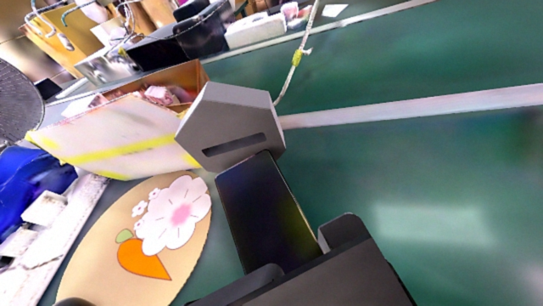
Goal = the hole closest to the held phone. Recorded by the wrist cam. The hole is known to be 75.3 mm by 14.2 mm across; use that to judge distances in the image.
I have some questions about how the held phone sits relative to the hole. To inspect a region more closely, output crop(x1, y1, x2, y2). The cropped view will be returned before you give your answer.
crop(70, 66, 310, 306)
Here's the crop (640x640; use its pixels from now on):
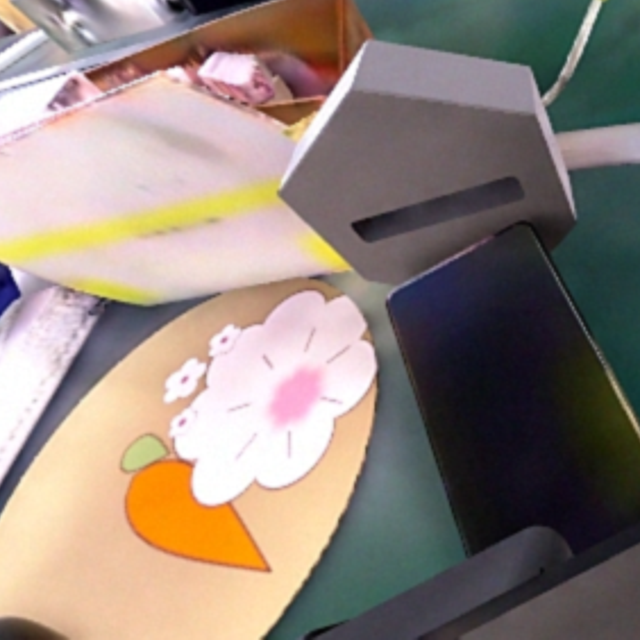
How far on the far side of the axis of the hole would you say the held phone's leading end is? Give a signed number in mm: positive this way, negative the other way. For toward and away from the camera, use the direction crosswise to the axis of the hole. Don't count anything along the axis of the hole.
+16
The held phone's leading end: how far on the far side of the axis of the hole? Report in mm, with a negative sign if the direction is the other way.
+16
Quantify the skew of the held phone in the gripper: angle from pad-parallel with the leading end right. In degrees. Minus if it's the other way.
-1
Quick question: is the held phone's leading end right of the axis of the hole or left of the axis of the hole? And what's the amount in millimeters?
right, 10 mm
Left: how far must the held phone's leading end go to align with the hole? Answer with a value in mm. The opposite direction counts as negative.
+10
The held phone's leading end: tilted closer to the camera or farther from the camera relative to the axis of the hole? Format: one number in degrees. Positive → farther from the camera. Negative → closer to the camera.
-7
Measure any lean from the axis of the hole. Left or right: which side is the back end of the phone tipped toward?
Right
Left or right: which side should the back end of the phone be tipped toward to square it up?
Left
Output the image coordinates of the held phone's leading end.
(458, 258)
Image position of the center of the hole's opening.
(436, 211)
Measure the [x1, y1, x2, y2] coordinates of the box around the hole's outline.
[347, 174, 527, 243]
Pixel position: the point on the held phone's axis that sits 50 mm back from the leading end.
(502, 363)
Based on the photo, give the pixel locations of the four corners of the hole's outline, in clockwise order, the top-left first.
(347, 223), (515, 174), (527, 198), (366, 243)
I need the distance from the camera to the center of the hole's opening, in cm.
20.4 cm
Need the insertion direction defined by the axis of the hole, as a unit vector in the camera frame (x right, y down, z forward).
[-0.08, -0.74, 0.67]
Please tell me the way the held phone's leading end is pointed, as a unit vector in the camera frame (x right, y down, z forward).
[-0.42, -0.78, 0.47]
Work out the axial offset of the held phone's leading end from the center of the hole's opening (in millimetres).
12 mm
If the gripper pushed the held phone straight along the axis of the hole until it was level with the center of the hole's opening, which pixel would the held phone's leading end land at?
(458, 237)
